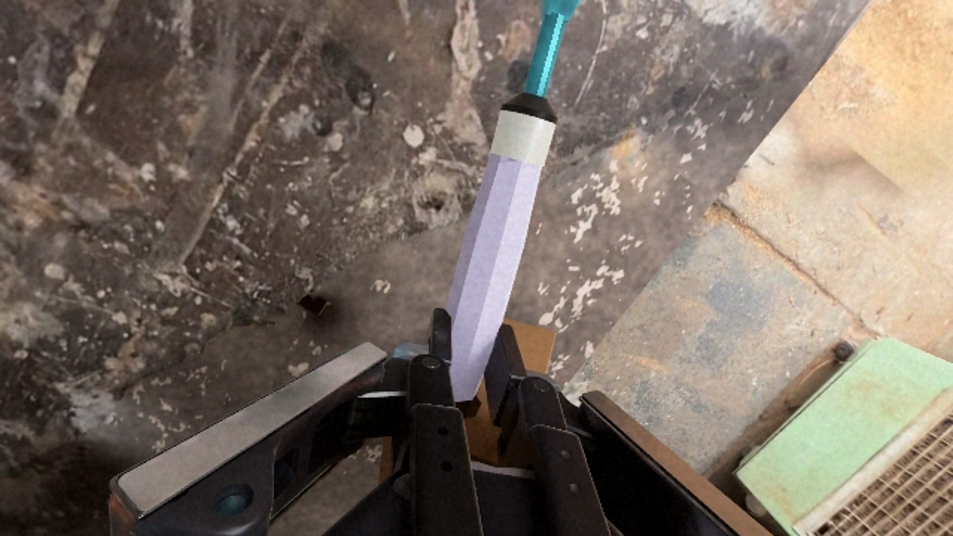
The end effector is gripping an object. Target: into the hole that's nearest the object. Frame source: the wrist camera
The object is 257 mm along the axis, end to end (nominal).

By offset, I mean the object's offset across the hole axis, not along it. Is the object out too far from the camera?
Yes
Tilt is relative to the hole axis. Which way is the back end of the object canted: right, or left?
It's canted right.
